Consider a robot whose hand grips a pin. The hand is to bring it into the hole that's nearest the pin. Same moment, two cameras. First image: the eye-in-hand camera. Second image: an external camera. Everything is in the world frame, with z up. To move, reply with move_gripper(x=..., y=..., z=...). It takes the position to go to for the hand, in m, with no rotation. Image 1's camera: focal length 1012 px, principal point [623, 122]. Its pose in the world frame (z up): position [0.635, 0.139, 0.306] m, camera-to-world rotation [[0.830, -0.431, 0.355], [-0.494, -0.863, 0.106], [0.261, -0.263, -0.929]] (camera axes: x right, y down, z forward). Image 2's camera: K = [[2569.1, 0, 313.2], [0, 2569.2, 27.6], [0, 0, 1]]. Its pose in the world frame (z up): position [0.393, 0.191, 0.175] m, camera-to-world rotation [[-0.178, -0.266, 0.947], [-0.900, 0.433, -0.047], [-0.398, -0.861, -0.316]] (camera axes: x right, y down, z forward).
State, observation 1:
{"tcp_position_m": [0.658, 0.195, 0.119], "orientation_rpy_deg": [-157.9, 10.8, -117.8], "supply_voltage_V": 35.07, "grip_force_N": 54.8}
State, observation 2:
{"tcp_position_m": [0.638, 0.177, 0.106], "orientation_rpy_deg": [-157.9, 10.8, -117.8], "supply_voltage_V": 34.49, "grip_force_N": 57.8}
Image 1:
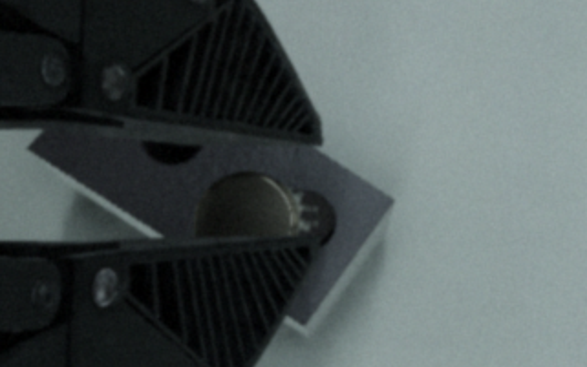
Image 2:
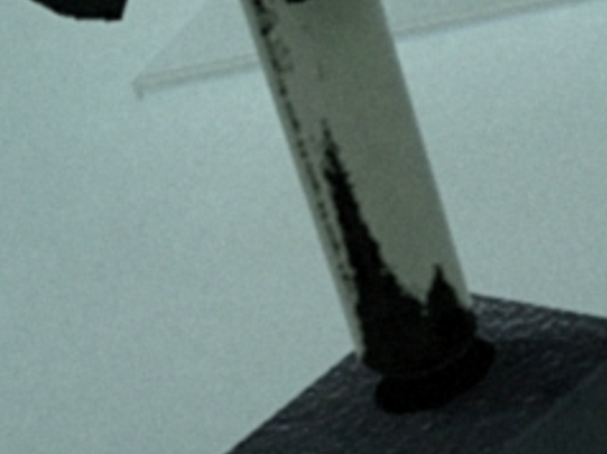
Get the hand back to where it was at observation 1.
move_gripper(x=0.658, y=0.195, z=0.119)
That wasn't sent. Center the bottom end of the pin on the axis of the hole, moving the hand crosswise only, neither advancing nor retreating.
move_gripper(x=0.638, y=0.177, z=0.106)
